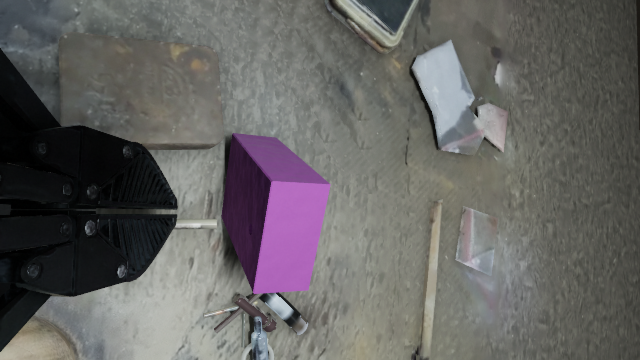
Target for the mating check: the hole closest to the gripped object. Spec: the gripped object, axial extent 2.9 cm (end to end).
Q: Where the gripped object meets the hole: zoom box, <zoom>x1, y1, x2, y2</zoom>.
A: <zoom>150, 170, 260, 280</zoom>
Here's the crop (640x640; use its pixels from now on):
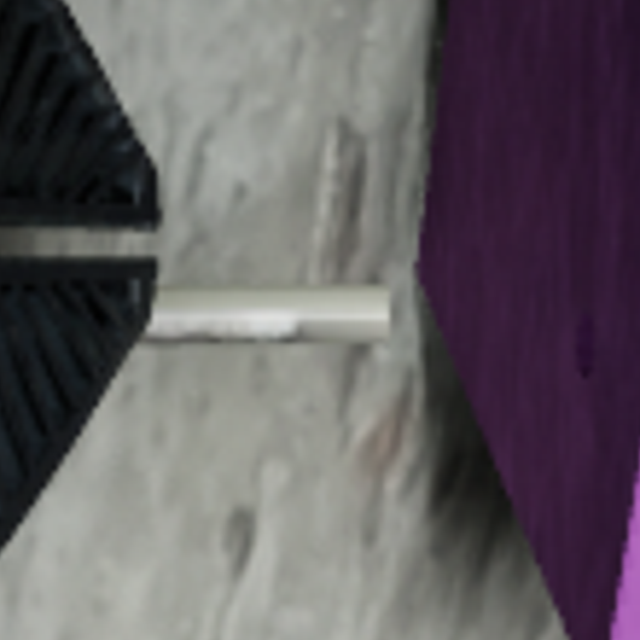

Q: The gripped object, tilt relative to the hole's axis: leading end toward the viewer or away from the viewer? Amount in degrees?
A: 11° toward

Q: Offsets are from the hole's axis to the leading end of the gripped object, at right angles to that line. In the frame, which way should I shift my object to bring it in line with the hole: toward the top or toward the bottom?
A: bottom
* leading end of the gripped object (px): (389, 314)
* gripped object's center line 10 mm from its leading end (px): (261, 315)
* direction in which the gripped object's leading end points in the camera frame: [0.97, 0.02, 0.24]
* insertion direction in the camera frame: [0.90, 0.06, 0.42]
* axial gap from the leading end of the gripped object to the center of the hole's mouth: 16.6 mm
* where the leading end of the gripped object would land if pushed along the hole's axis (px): (586, 316)
